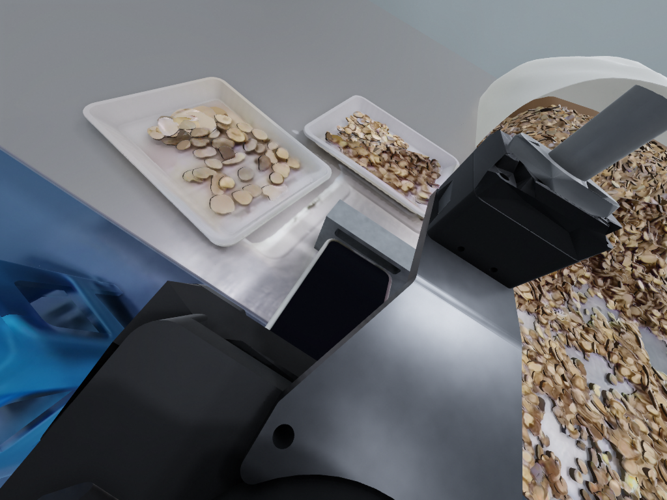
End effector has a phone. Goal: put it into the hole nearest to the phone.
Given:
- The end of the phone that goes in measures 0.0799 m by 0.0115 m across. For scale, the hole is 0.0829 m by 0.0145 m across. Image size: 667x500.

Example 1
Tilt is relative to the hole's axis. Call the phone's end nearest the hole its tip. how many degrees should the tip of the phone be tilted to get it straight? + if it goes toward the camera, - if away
+17.3°

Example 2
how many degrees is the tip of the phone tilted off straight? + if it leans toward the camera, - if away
-17.3°

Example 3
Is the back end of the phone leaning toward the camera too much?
Yes

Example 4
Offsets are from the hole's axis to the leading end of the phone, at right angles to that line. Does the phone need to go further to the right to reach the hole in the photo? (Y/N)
Y

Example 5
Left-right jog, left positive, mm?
-3.2 mm

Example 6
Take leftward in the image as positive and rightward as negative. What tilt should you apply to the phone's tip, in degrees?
-4.7°
